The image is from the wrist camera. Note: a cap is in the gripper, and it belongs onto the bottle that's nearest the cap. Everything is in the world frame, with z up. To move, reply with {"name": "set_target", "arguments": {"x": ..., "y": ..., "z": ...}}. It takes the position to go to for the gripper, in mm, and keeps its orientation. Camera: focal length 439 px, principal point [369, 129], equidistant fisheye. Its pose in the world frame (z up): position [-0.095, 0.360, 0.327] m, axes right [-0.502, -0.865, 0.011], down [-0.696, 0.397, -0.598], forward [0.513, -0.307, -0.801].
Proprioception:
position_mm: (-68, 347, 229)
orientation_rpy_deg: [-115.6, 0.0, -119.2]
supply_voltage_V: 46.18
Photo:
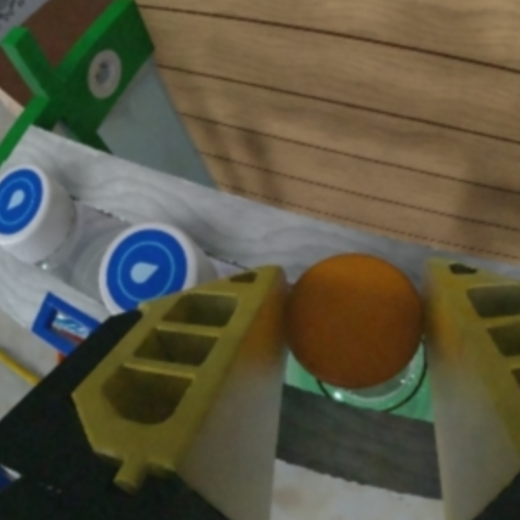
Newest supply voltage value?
46.18 V

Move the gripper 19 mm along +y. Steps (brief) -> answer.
Now at (-68, 347, 229)
Move by (0, 19, 0)
x: -68 + 0 = -68
y: 347 + 19 = 366
z: 229 + 0 = 229
So: {"name": "set_target", "arguments": {"x": -68, "y": 366, "z": 229}}
